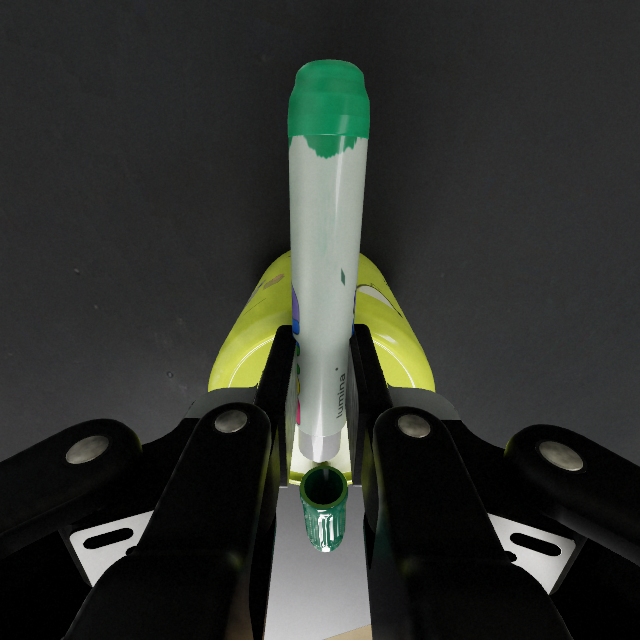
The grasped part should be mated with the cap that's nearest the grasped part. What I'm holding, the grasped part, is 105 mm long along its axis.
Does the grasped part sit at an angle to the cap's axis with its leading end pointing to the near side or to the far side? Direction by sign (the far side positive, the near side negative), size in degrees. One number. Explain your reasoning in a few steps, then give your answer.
Leading end at x=318, y=460
50 mm back along its center line: x=322, y=326
If it were straight, that would be at x=310, y=327
The difference has a component of 0.2 px to the far side
At about 1.73 px/mm, that's 0.2 / 1.73 = 0.1 mm
Its rear end leans asin(0.1 / 50) = 0° that way
Answer: 0
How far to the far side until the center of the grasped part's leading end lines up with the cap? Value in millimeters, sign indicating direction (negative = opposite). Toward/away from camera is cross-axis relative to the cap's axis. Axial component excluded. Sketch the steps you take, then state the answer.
Leading end at x=318, y=460, cap at x=323, y=485
Gap along the axis ≈ 21.3 mm
Pushed straight in, it lands at x=321, y=501
Its miss has a component of 15.8 px to the near side
Scale that way ≈ 2.52 px/mm
Offset = 15.8 / 2.52 = 6.3 mm
Answer: +6.3
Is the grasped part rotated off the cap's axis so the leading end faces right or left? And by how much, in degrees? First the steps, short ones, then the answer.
Leading end at x=318, y=460
50 mm back along its center line: x=322, y=326
If it were straight, that would be at x=310, y=327
The difference has a component of 11.4 px right
At about 3.8 px/mm, that's 11.4 / 3.8 = 3.0 mm
Its rear end leans asin(3.0 / 50) = 3° that way, so its leading end points left
Answer: 3° left
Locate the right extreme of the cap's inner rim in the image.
x=343, y=484
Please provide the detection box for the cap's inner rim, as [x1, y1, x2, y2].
[304, 468, 343, 504]
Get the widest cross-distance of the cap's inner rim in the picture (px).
39
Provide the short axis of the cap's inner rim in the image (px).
35
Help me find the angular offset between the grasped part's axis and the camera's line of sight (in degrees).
40
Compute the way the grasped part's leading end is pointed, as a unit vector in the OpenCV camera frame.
[-0.02, 0.90, 0.43]
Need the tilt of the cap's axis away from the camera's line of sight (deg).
36
